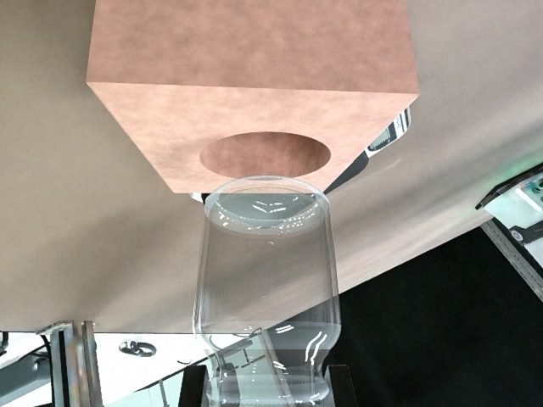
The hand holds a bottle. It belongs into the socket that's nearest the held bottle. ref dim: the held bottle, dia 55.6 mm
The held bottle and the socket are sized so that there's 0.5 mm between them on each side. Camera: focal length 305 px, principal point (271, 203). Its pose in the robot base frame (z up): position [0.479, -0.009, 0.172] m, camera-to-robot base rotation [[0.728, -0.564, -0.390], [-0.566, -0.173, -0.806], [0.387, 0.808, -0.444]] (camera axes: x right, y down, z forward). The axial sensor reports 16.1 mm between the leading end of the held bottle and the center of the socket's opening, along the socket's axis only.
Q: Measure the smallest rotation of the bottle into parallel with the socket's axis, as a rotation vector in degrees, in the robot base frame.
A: [10, -6, 5]
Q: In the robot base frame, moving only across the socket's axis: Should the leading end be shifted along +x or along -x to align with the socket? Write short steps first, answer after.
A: Move right ≈ -0.5 mm, along [0.74, -0.57, 0.36]
Move to the far side ≈ -9.1 mm, along [-0.51, -0.82, -0.25]
x: -0.5 × 0.74 + -9.1 × -0.51 = 4.3 mm
Answer: +x
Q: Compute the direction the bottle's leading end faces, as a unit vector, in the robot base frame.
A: [0.34, -0.19, -0.92]
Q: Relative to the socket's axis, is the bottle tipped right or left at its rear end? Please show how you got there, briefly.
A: Leading end at (267, 201)
50 mm back along its center line: (267, 318)
If it were straight, that would be at (270, 318)
The difference has a component of 3.4 px left
At about 2.49 px/mm, that's 3.4 / 2.49 = 1.4 mm
Its rear end leans asin(1.4 / 50) = 2° that way, so its leading end points right
Answer: left
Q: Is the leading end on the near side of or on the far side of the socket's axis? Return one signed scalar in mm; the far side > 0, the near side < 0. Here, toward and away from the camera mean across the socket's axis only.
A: +9.1
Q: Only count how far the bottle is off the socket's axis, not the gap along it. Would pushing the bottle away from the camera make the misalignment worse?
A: Yes
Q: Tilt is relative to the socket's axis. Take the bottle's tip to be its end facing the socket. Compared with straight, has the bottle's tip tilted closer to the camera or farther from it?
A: Farther from the camera.
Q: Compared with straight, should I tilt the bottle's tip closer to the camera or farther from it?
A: Closer to the camera.
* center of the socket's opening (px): (265, 161)
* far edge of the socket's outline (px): (265, 180)
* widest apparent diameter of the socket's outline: 132 px
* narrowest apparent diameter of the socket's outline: 49 px
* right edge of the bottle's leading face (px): (323, 201)
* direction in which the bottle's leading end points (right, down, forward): [0.00, -0.90, 0.43]
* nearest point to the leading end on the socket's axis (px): (266, 196)
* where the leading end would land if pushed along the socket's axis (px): (266, 168)
